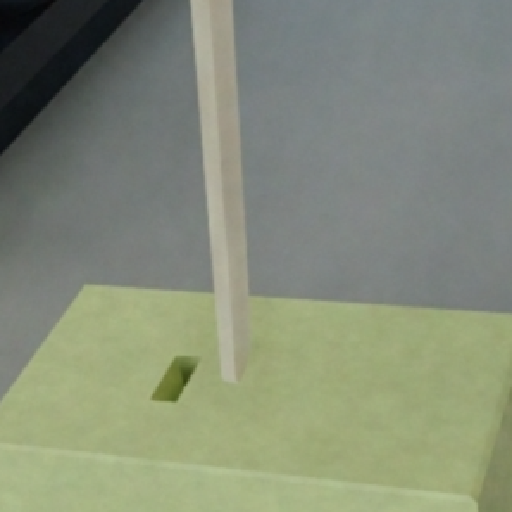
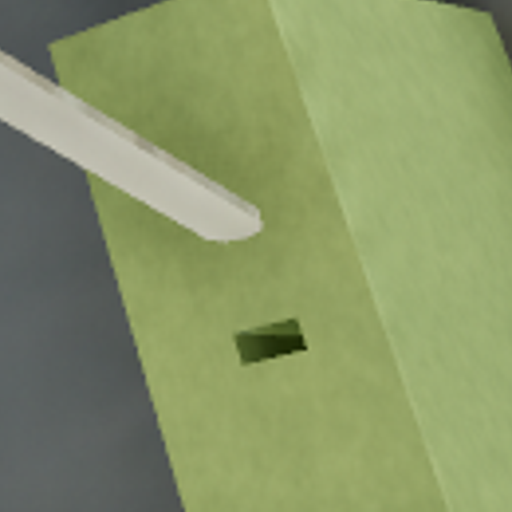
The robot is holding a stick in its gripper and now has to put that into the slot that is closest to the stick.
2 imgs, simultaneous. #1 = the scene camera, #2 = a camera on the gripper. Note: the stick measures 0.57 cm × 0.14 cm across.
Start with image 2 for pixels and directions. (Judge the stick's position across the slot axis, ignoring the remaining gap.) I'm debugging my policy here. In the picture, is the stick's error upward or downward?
Upward
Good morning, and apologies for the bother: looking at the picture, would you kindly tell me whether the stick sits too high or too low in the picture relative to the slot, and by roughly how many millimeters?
Too high, by 10.1 mm
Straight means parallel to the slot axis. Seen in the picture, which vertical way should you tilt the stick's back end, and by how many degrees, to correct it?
Down, 13°
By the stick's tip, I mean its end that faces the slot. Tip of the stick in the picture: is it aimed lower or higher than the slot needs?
lower
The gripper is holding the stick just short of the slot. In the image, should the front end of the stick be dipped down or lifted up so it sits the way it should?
up
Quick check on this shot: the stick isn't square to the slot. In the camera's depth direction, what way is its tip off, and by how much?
Away from the camera, 5°
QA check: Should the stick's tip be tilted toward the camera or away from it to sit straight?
The tip should be tilted 5° toward the camera.
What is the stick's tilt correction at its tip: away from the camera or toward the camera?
The tip needs 5° toward the camera.
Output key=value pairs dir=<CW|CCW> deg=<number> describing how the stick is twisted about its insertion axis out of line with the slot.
dir=CCW deg=4
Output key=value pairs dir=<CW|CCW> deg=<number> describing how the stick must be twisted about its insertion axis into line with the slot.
dir=CW deg=4
